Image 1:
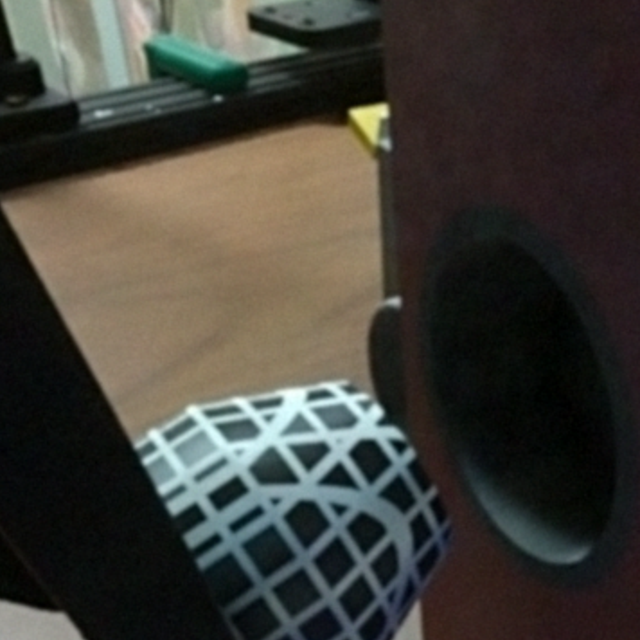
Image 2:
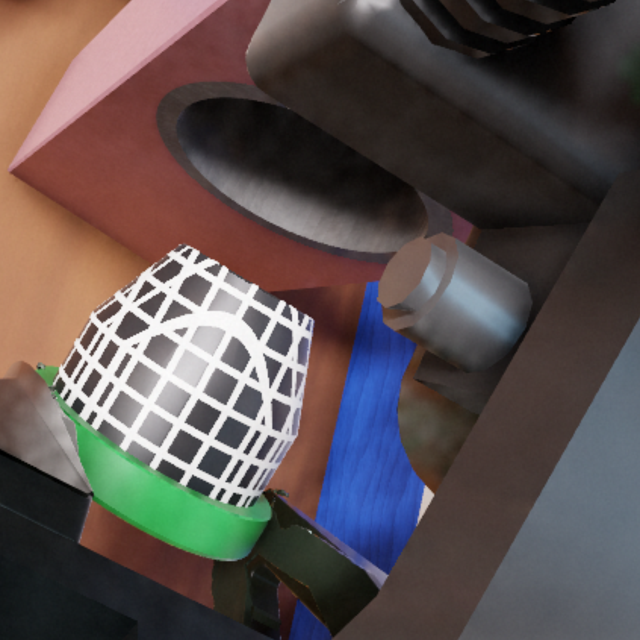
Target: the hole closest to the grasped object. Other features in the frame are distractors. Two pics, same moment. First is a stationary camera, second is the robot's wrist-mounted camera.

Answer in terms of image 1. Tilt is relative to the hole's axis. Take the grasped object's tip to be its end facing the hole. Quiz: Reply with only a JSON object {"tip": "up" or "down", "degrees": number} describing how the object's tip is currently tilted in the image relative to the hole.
{"tip": "up", "degrees": 15}
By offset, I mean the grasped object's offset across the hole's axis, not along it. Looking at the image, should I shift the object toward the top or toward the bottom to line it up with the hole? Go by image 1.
Shift it toward the top of the image.
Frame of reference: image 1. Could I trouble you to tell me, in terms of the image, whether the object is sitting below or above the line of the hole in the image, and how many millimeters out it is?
Below, 2.5 mm
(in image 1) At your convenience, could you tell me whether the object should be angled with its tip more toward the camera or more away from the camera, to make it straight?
Away
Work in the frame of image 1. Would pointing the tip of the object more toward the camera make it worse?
Yes
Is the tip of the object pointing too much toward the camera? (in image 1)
Yes
